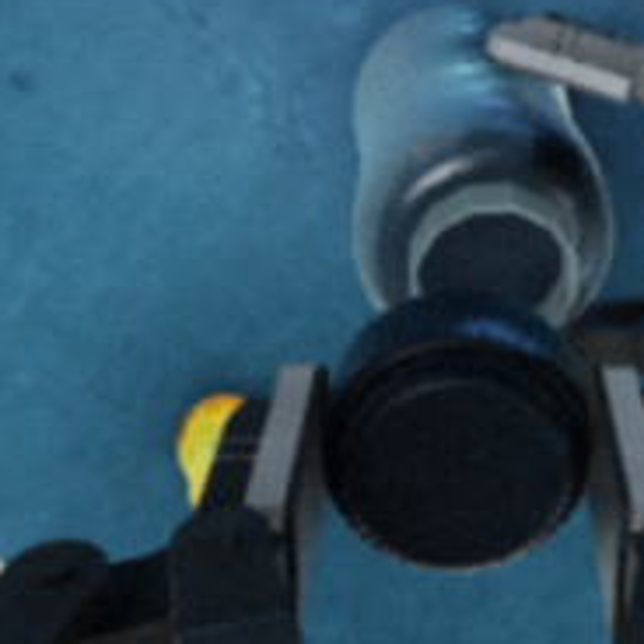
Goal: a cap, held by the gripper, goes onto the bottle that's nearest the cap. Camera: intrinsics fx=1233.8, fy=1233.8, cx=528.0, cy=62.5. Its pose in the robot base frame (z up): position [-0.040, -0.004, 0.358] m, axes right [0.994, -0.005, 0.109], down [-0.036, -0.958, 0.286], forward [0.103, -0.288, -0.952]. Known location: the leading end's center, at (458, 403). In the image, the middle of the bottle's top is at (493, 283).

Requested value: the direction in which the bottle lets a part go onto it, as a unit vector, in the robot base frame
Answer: [0.00, 0.00, -1.00]
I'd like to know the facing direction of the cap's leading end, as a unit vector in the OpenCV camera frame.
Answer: [-0.05, -0.29, 0.96]
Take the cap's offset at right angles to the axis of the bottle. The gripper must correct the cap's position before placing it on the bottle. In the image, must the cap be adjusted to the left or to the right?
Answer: To the right
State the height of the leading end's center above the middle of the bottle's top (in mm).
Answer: 56.8 mm
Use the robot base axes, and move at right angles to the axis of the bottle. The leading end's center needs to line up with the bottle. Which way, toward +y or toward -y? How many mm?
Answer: -y, 7.8 mm
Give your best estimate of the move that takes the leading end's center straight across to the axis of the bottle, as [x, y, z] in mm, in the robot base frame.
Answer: [10.4, -7.8, 0.0]
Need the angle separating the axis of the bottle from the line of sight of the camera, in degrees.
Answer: 27 deg
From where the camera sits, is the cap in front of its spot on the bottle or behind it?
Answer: in front
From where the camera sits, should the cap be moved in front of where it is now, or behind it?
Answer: behind
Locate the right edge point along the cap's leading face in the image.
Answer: (585, 387)
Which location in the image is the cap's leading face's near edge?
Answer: (440, 288)
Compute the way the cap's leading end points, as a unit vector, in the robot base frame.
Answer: [0.06, 0.00, -1.00]
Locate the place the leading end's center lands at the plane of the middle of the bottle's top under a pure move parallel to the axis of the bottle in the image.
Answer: (442, 251)
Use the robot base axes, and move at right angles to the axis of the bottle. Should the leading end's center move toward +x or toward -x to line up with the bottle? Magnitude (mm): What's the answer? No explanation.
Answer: +x, 10.4 mm
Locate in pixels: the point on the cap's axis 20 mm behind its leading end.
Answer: (456, 478)
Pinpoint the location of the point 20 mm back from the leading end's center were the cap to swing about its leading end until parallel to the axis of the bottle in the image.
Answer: (465, 478)
